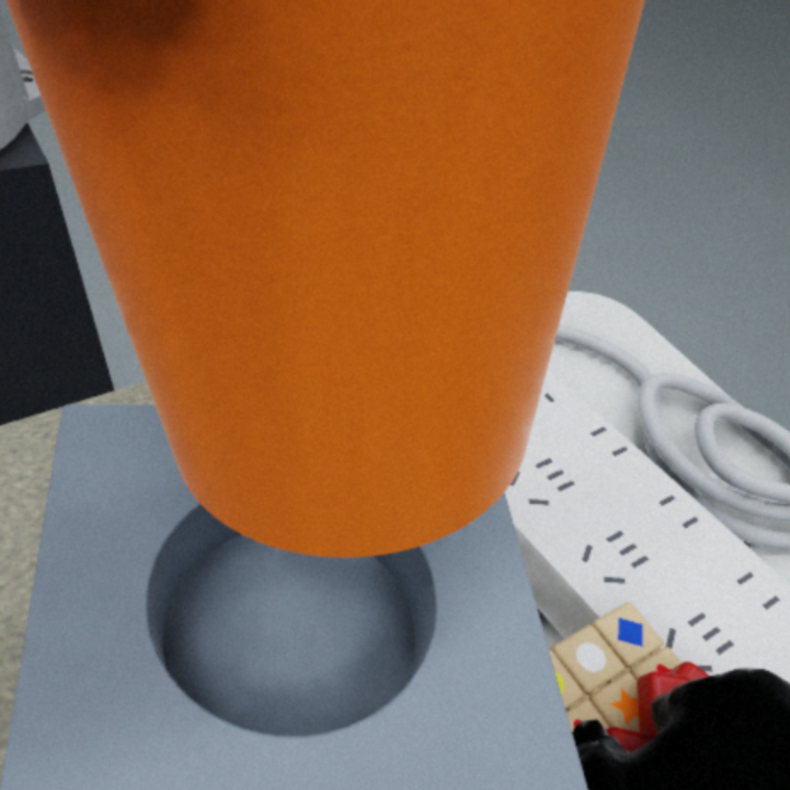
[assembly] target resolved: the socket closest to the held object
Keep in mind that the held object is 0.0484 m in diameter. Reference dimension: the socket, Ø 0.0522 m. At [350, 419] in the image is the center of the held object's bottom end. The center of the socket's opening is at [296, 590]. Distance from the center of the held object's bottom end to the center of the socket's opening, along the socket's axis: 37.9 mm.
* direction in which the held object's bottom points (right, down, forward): [0.03, 0.60, 0.80]
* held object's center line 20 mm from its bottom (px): [343, 286]

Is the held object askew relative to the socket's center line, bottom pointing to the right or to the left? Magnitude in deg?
9.0° right
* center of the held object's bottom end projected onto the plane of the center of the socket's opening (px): [327, 554]

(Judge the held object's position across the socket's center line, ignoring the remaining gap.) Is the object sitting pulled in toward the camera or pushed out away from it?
Pushed out away from the camera, 8.4 mm.

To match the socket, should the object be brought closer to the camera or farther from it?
Closer
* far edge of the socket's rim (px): [312, 475]

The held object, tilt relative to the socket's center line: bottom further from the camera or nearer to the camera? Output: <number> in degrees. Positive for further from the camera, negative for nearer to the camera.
-5.3
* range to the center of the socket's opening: 11.5 cm
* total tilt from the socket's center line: 10.4°
